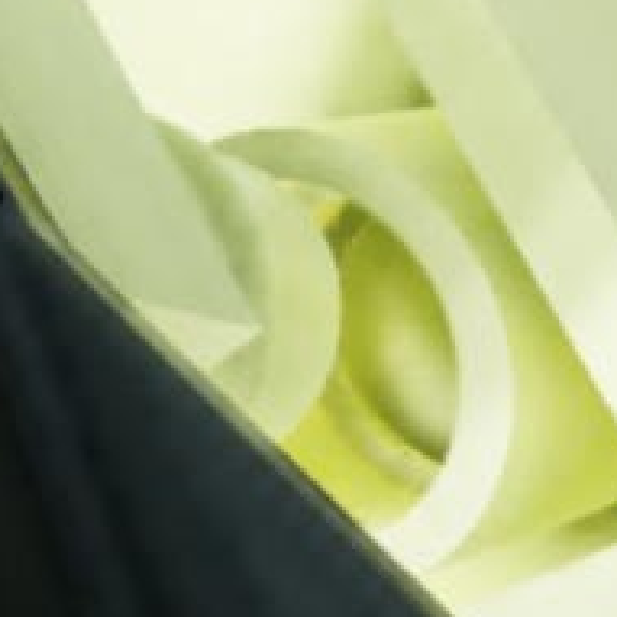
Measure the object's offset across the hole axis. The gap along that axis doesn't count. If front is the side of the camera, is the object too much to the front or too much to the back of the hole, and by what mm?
Too much to the back, 1.3 mm.
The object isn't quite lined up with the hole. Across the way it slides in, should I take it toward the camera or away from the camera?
toward
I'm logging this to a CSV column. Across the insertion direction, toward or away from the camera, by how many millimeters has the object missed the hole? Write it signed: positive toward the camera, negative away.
-1.3
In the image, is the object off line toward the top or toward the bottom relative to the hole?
Toward the top
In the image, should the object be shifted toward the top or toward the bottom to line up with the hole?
Toward the bottom
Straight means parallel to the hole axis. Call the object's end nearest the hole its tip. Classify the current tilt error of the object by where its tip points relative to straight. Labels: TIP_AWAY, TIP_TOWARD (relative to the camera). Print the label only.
TIP_AWAY
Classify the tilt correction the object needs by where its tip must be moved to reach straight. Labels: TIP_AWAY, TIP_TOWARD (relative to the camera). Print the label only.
TIP_TOWARD
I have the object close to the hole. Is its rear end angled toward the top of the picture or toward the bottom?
Top
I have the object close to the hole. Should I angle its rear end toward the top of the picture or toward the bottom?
Bottom
